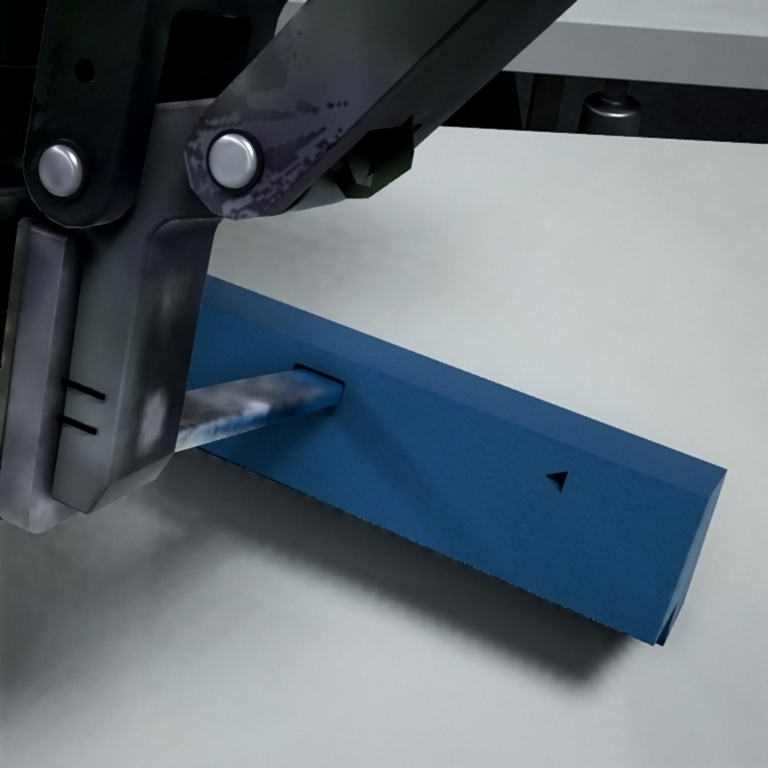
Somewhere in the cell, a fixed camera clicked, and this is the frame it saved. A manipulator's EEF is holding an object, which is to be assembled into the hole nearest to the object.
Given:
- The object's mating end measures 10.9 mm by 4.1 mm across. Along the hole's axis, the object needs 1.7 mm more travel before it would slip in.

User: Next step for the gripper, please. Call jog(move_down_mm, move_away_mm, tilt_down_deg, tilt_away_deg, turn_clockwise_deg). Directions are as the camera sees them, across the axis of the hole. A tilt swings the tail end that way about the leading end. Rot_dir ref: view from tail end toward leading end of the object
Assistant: jog(-0.5, 1.7, -1, -1, -1)
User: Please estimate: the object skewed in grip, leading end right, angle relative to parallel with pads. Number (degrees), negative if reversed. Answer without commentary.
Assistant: 1
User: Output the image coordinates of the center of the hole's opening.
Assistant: (316, 383)
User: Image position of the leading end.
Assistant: (321, 385)
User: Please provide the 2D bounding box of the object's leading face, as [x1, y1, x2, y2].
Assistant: [296, 366, 346, 404]
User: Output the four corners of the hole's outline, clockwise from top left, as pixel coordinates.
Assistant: (294, 361), (346, 382), (339, 405), (287, 385)
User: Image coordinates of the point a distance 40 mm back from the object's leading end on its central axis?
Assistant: (212, 414)
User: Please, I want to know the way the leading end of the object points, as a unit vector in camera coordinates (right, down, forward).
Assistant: [0.39, -0.12, 0.91]
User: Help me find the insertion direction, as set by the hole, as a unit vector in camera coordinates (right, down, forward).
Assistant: [0.38, -0.10, 0.92]
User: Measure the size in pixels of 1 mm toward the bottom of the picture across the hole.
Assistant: 5.1
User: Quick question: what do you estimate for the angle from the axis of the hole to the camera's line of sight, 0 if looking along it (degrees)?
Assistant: 27°
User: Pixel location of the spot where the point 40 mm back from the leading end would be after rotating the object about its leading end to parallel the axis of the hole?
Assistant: (213, 411)
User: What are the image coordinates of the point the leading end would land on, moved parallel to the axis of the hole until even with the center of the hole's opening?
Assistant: (324, 384)
